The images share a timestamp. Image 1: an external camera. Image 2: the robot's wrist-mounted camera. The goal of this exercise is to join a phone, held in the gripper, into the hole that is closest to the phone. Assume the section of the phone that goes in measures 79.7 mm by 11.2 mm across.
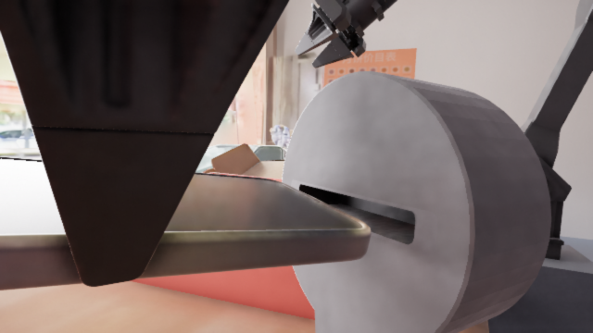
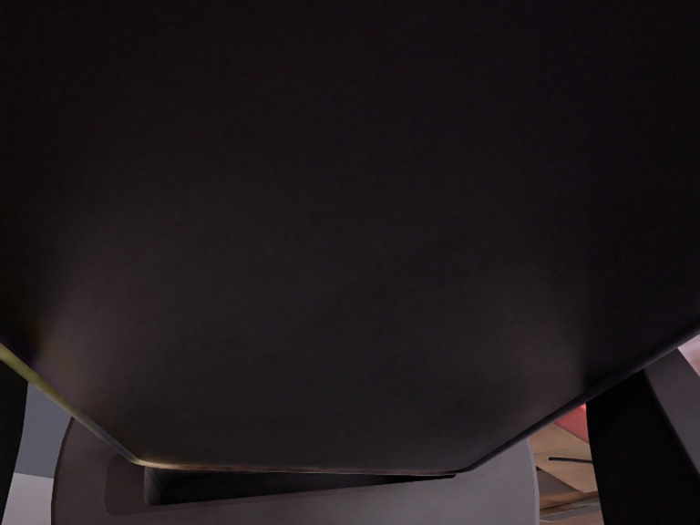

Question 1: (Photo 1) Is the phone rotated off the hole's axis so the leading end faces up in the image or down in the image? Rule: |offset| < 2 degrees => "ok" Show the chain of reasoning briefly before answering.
Leading end at (317, 210)
50 mm back along its center line: (207, 207)
If it were straight, that would be at (205, 220)
The difference has a component of 11.9 px up in the image
At about 2.76 px/mm, that's 11.9 / 2.76 = 4.3 mm
Its rear end leans asin(4.3 / 50) = 5° that way, so its leading end points down in the image
=> down
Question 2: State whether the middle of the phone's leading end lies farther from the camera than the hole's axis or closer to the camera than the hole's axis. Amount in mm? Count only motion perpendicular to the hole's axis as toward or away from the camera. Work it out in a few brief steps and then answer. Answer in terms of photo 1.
Photo 1: leading end at (317, 210), hole at (343, 208)
Photo 2: leading end at (305, 450), hole at (304, 466)
Let g be the gap along the axis, d the offset away from photo 1's camera, and s the offset downward in photo 1
s ≈ -0.1 mm
In photo 1 it looks 11.8 mm out along the axis: 0.78 g + 0.63 d = 11.8
In photo 2 it looks -0.5 mm across the axis (right is positive): 0.87 d - 0.49 s = -0.5
Solving: g = 15.6 mm, d = -0.6 mm
=> 0.6 mm closer
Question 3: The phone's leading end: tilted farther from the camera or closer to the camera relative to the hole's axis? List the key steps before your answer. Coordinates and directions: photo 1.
Leading end at (317, 210)
50 mm back along its center line: (207, 207)
If it were straight, that would be at (205, 220)
The difference has a component of 2.1 px closer to the camera
At about 0.78 px/mm, that's 2.1 / 0.78 = 2.7 mm
Its rear end leans asin(2.7 / 50) = 3° that way, so its leading end points farther from the camera
=> farther
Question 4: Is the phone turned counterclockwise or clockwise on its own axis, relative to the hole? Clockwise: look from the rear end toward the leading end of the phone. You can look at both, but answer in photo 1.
clockwise
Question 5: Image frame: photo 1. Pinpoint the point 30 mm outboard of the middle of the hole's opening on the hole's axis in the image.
(288, 213)
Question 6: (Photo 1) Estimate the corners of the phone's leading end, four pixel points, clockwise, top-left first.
(282, 181), (373, 225), (367, 252), (279, 200)
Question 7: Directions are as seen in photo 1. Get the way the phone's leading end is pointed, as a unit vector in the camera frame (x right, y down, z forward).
[0.83, 0.09, 0.55]
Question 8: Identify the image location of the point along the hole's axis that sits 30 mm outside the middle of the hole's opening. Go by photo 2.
(311, 431)
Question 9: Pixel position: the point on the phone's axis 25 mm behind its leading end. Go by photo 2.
(308, 429)
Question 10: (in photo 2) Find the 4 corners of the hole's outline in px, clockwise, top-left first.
(145, 454), (450, 429), (459, 477), (143, 506)
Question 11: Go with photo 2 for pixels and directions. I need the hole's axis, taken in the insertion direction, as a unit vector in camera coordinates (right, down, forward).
[-0.11, 0.52, 0.85]
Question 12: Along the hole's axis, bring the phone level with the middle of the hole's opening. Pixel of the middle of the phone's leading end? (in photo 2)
(302, 467)
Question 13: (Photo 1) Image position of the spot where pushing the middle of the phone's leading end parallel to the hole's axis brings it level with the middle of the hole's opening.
(344, 208)
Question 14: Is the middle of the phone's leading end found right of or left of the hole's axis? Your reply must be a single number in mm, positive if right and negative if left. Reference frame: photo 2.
-0.6
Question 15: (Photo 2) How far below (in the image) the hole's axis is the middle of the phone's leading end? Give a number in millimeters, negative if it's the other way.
+0.3
